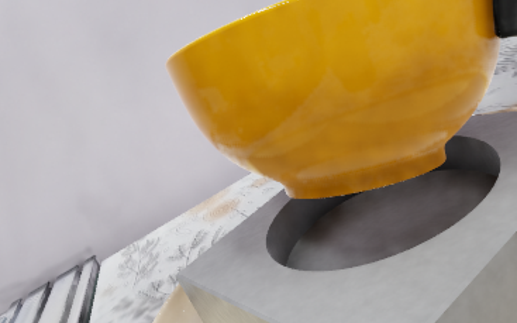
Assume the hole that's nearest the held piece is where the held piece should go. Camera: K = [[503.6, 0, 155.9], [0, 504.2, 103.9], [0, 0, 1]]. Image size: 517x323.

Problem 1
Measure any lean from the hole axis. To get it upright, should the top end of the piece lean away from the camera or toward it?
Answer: toward
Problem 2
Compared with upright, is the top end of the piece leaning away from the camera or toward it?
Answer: away
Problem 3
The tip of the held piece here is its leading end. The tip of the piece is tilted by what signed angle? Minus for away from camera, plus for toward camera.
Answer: +12°
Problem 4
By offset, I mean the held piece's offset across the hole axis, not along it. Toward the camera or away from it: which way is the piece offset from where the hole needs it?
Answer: Toward
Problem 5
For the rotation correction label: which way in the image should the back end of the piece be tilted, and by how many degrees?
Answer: Left, 11°
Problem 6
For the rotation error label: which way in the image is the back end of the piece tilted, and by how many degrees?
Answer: Right, 11°
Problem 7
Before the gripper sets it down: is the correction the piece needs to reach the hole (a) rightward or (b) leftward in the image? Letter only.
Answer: b
